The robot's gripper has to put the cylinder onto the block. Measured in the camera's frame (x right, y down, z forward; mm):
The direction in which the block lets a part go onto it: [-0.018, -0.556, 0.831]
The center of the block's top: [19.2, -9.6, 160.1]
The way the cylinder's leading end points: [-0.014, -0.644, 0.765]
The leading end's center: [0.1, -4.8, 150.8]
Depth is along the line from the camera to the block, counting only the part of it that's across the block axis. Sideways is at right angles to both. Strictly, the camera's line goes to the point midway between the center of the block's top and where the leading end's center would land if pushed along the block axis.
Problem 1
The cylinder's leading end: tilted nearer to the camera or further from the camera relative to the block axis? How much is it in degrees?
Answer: 6° nearer
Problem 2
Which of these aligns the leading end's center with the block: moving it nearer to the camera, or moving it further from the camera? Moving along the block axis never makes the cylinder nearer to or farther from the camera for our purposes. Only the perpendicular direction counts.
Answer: further
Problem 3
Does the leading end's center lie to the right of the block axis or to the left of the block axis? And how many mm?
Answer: 18.9 mm left
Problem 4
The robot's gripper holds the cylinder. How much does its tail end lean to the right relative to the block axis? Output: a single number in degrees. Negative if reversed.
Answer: -1
